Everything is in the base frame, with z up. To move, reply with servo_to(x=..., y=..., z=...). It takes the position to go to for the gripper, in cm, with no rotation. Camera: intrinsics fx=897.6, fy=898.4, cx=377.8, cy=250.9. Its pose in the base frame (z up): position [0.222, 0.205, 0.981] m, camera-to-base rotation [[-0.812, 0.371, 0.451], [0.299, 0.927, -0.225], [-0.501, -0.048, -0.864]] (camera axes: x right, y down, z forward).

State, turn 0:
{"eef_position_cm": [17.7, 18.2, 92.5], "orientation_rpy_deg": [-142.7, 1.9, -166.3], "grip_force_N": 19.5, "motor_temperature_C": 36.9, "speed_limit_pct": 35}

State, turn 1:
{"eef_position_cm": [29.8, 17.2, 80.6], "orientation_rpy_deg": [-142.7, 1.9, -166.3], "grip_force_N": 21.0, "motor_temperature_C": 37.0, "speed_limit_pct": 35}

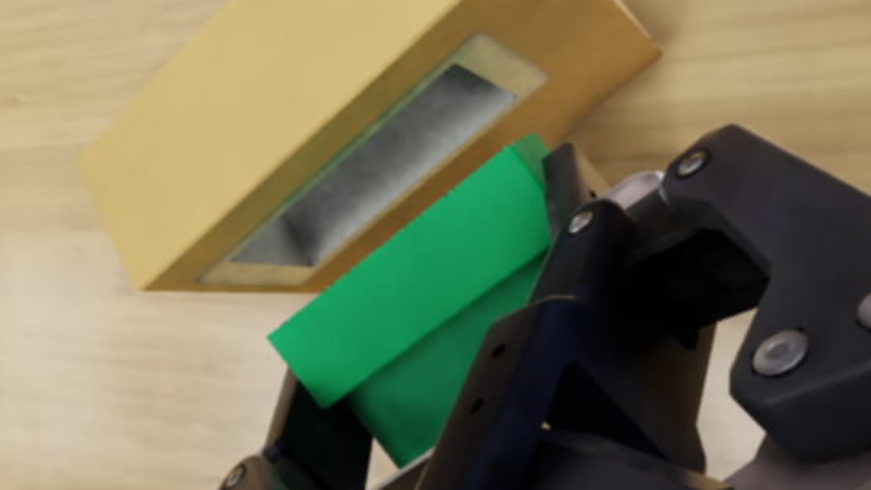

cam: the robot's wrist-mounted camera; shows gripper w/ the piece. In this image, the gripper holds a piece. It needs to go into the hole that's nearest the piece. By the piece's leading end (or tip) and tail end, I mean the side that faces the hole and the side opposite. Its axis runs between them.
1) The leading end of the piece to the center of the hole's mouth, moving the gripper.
servo_to(x=30.1, y=15.8, z=80.3)
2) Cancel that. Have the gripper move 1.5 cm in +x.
servo_to(x=31.3, y=17.2, z=80.6)
